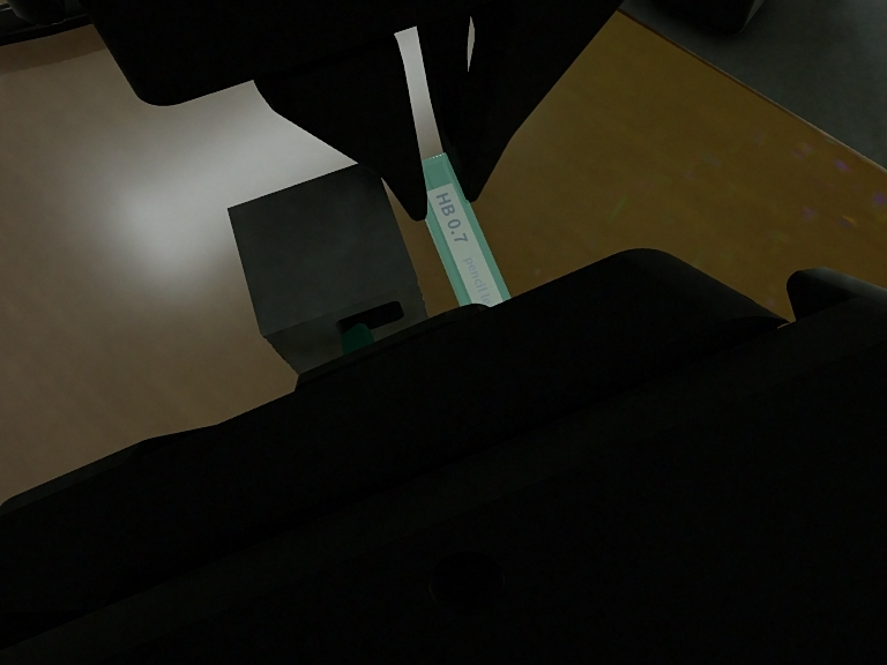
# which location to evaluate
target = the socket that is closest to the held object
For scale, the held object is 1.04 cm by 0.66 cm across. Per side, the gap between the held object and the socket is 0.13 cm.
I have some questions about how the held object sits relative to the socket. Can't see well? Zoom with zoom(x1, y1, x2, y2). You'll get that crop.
zoom(240, 230, 420, 410)
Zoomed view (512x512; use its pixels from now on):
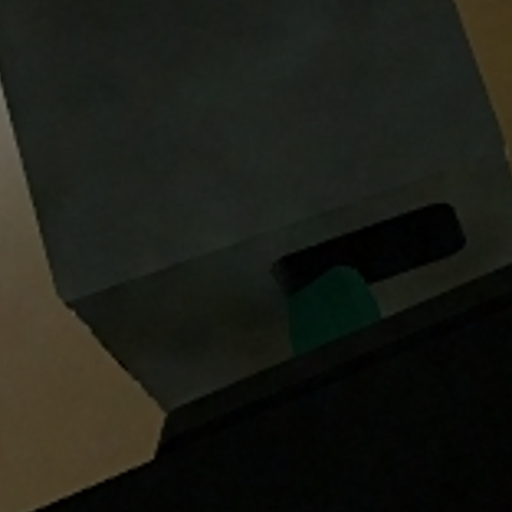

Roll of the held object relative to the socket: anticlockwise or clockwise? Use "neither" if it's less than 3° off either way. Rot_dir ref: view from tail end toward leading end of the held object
anticlockwise

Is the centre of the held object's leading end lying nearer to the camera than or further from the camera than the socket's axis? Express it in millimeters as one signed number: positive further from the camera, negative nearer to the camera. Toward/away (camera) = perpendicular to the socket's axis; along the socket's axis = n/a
1.5

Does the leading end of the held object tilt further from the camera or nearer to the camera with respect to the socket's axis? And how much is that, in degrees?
1° further

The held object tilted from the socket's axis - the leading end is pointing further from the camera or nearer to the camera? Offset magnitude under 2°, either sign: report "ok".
ok

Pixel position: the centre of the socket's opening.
(370, 255)

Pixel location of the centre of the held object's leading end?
(321, 284)

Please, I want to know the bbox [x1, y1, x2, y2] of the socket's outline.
[264, 197, 469, 310]

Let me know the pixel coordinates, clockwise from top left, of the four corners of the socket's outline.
(264, 262), (449, 197), (469, 249), (294, 310)

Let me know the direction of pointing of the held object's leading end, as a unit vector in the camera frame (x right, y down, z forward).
[-0.32, -0.87, 0.38]

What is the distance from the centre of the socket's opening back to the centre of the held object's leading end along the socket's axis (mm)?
0.3

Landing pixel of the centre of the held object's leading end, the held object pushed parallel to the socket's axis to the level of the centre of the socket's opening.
(320, 280)
